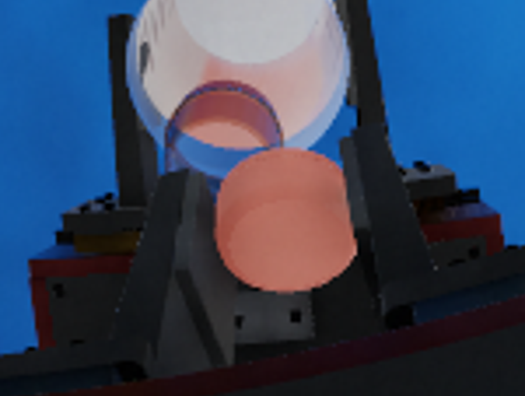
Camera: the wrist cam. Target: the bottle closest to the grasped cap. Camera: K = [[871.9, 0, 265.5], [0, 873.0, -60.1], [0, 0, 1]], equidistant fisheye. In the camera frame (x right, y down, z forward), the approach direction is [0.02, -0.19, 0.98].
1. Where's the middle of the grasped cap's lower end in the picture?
[285, 200]
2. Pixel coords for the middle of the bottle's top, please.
[219, 169]
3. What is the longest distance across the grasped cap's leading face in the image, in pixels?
136
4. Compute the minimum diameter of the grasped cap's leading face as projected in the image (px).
104
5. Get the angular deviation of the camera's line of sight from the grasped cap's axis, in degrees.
39
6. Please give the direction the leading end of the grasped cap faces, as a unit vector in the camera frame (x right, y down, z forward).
[-0.03, -0.37, 0.93]
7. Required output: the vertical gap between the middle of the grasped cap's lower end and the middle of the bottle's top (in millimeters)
5.6
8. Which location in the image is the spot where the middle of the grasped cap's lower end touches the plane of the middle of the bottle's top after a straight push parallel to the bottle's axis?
[285, 188]
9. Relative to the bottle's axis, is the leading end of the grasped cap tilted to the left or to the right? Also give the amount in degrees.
3 degrees left
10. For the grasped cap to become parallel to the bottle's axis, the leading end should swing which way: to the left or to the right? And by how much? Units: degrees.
3 degrees right
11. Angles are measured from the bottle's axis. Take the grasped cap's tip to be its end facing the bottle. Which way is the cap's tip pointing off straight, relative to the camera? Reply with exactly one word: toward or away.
toward
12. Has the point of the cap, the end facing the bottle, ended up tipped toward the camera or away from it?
Toward the camera
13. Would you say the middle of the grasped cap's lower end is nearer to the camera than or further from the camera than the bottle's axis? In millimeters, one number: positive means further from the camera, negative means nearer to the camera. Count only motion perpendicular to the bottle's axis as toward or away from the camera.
3.9
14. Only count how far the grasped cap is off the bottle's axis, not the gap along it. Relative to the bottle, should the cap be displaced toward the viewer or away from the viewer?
Toward the viewer
